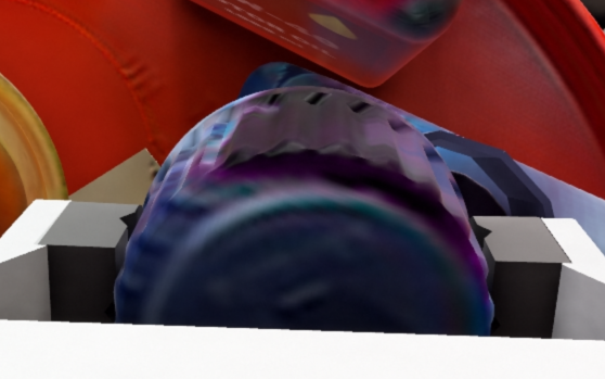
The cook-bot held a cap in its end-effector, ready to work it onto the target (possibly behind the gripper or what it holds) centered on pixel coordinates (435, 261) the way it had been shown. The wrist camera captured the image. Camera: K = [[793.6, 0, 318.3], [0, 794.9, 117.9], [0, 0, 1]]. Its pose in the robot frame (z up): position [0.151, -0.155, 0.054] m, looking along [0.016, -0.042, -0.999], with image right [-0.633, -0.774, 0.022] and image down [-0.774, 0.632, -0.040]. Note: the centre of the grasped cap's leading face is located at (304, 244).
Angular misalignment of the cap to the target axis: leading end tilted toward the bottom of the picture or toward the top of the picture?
Up
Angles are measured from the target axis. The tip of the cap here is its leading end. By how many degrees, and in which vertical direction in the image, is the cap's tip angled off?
16° up
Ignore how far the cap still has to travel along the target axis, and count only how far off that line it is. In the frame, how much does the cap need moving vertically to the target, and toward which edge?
4.0 mm, toward the bottom edge
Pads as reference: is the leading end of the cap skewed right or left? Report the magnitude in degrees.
0°
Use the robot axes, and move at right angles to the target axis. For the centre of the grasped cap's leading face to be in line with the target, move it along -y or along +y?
-y
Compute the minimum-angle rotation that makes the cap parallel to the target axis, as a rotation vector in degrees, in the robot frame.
[11, 12, 0]
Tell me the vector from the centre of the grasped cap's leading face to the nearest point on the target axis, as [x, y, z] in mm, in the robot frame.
[-16.6, -14.1, 0.0]
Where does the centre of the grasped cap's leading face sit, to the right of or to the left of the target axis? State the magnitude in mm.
21.4 mm left
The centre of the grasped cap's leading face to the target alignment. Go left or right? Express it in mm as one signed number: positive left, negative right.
-21.4
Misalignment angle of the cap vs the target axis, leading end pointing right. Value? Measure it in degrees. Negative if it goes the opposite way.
1
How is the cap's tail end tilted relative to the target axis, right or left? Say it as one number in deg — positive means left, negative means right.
1
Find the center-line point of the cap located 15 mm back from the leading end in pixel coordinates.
(304, 289)
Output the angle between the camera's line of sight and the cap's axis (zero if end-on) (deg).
23
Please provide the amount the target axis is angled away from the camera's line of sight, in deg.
12
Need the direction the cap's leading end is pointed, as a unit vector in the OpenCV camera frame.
[-0.01, -0.24, 0.97]
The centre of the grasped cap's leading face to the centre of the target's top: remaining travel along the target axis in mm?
Unclear when looking along the axis: about 4 to 18 mm. A side view would settle it.
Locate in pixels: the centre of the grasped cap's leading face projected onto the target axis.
(447, 271)
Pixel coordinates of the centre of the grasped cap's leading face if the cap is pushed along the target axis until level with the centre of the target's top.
(304, 237)
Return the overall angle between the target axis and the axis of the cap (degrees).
16
